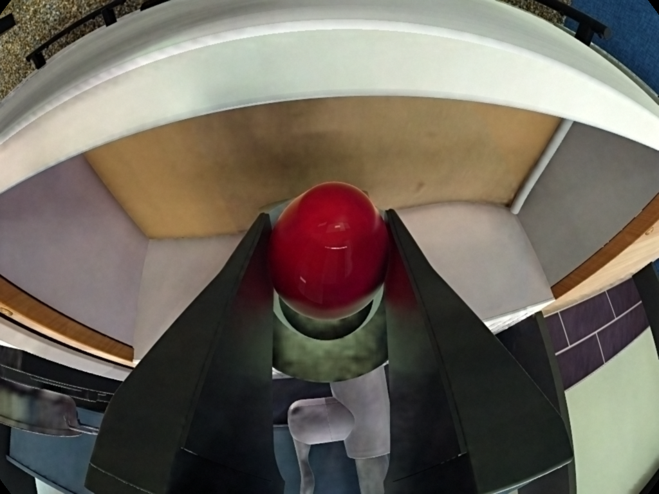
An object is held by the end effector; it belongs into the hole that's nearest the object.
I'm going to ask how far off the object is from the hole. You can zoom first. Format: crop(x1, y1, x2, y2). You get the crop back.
crop(220, 190, 450, 420)
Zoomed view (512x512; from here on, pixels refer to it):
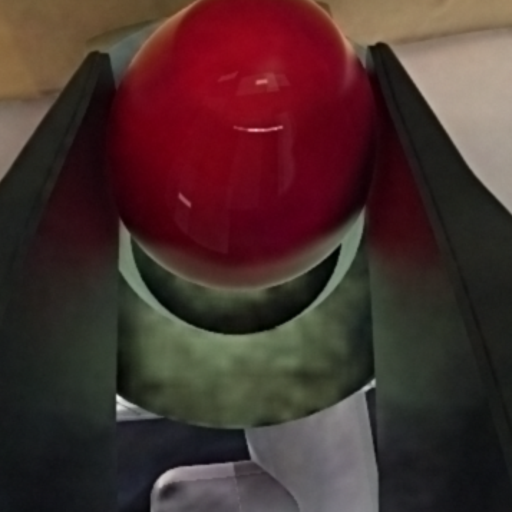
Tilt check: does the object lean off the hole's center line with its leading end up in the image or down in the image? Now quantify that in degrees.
4° down
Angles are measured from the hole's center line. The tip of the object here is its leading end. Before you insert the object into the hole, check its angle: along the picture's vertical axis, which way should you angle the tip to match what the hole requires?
Up
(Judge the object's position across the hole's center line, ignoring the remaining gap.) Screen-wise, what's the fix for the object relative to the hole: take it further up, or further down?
Take it further down on the screen.
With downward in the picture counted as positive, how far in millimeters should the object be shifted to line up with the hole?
+4 mm
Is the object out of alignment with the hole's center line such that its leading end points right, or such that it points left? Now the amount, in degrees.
5° left
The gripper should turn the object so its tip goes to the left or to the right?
So the tip goes to the right.
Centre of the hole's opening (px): x=233, y=201
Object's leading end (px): x=236, y=169
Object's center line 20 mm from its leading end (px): x=247, y=119
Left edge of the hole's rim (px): x=103, y=200
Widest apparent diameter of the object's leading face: 243 px
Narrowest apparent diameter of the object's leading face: 227 px
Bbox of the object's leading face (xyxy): [113, 63, 356, 291]
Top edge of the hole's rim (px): x=234, y=79
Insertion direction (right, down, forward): [0.01, 0.33, 0.94]
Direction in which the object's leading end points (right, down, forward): [-0.08, 0.40, 0.91]
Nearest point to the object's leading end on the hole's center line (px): x=232, y=195
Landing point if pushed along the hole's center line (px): x=237, y=177
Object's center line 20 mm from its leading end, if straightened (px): x=234, y=129
